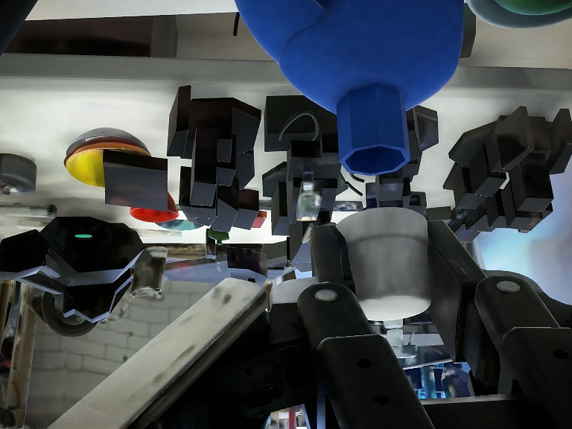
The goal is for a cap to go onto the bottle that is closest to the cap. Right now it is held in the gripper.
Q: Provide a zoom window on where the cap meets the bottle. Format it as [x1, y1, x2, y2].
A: [270, 90, 500, 320]
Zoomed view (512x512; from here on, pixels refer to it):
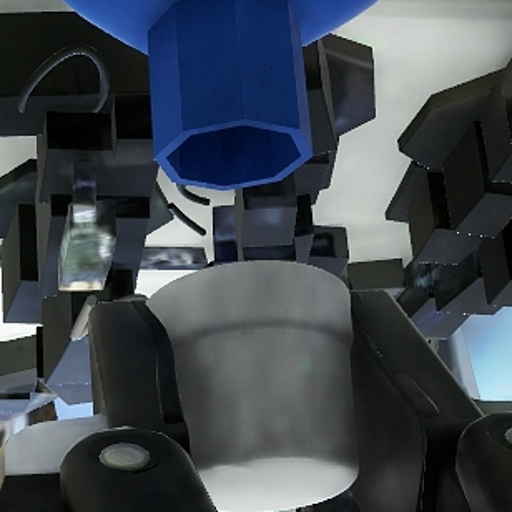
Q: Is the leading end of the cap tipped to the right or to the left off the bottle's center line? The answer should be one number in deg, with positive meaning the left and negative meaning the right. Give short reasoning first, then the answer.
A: Leading end at (244, 307)
20 mm back along its center line: (262, 462)
If it were straight, that would be at (256, 467)
The difference has a component of 6.3 px to the right
At about 8.72 px/mm, that's 6.3 / 8.72 = 0.7 mm
Its tail end leans asin(0.7 / 20) = 2° that way, so its leading end points to the left
Answer: 2
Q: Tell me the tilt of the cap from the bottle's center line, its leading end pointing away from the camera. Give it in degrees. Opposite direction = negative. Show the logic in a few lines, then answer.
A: If it were straight, the cap would be seen about 70° from end-on
It's seen about 65° from end-on
Its tail end leans 70 - 65 = 5° nearer to the camera, so its leading end points further from the camera
Answer: 5
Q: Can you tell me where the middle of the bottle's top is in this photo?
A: (233, 156)
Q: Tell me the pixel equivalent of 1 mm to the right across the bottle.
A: 7.9
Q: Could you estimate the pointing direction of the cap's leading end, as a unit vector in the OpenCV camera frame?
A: [-0.04, -0.89, 0.46]
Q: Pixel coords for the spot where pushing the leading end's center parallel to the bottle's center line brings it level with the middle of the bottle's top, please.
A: (232, 156)
